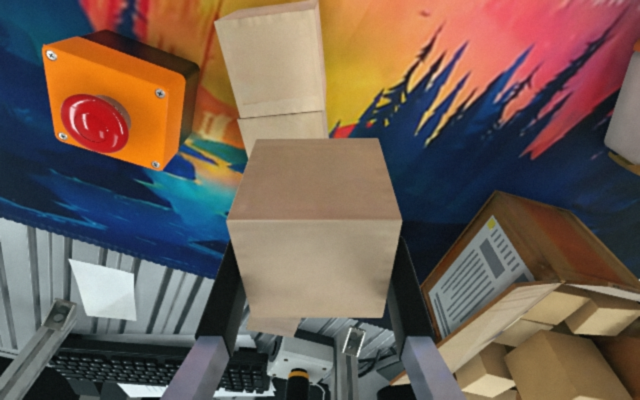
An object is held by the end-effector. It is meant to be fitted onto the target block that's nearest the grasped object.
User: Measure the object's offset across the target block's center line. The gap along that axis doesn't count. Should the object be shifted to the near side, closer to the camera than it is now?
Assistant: No

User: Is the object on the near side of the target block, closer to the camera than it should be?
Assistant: Yes

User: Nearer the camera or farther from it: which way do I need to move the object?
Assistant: Farther from it.

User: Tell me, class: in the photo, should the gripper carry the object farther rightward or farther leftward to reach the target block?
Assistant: It should carry it farther leftward.

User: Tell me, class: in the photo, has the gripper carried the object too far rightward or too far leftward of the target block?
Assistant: It has carried it too far rightward.

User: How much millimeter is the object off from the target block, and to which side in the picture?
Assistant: 22 mm to the right

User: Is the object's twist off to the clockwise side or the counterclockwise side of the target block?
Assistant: clockwise

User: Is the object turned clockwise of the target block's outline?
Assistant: Yes.

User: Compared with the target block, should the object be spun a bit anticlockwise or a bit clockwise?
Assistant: anticlockwise
